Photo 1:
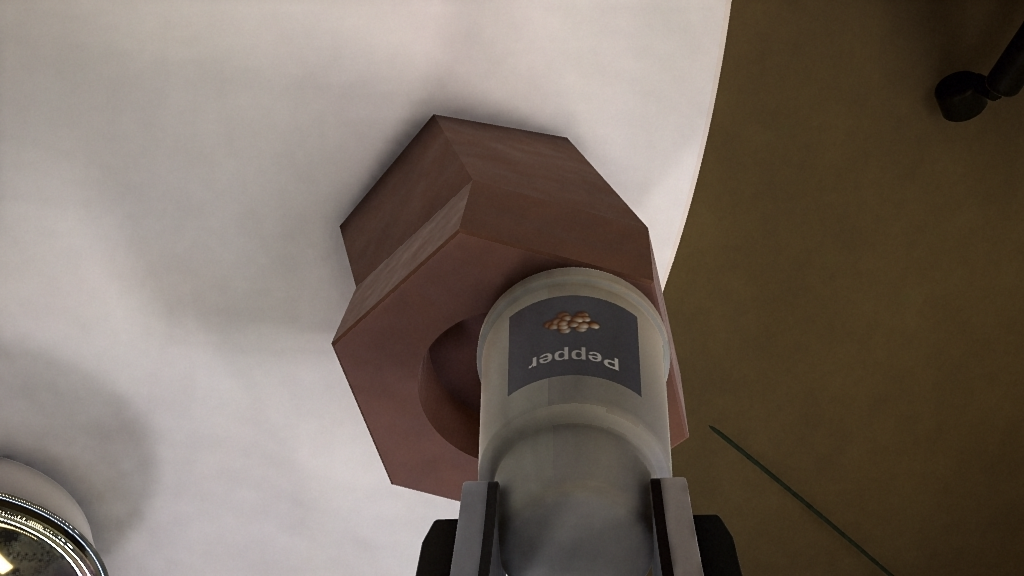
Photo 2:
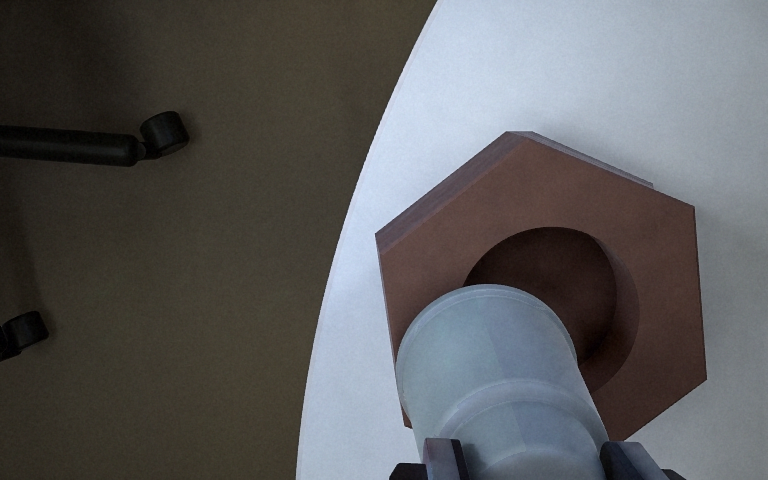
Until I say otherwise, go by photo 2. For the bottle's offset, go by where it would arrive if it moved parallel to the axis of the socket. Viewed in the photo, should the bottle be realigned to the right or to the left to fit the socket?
Right
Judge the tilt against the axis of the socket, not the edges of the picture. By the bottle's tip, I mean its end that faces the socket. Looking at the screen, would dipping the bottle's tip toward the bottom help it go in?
Yes
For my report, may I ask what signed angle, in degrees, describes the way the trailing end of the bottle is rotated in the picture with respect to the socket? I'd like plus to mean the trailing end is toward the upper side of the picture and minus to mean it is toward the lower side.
-4°
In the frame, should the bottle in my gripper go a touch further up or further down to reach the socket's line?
up
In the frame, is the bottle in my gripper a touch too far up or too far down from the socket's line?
down
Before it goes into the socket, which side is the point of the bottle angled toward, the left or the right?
It's angled toward the right.
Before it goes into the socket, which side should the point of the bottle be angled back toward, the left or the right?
It should be angled back toward the left.
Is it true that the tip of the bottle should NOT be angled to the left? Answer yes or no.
no
